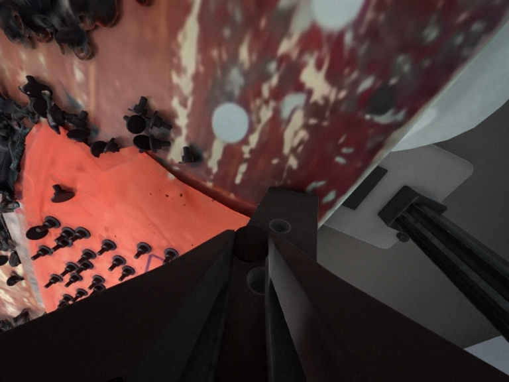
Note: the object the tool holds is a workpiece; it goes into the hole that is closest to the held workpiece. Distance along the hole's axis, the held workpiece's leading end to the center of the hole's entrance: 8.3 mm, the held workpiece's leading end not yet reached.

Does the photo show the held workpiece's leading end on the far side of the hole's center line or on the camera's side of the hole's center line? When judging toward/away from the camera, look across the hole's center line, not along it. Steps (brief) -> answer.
Leading end at (249, 261), hole at (262, 279)
Gap along the axis ≈ 8.3 mm
Pushed straight in, it lands at (248, 275)
Its miss has a component of 2.7 px away from the camera
Scale that way ≈ 2.21 px/mm
Offset = 2.7 / 2.21 = 1.2 mm
Final answer: Far side
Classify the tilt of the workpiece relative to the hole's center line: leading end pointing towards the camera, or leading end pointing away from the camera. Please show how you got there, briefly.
If it were straight, the workpiece would be seen about 41° from end-on
It's seen about 29° from end-on
Its rear end leans 41 - 29 = 12° towards the camera, so its leading end points away from the camera
Final answer: Away
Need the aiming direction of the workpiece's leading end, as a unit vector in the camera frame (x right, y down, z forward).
[-0.07, 0.77, 0.64]
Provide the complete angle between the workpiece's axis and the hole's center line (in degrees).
12
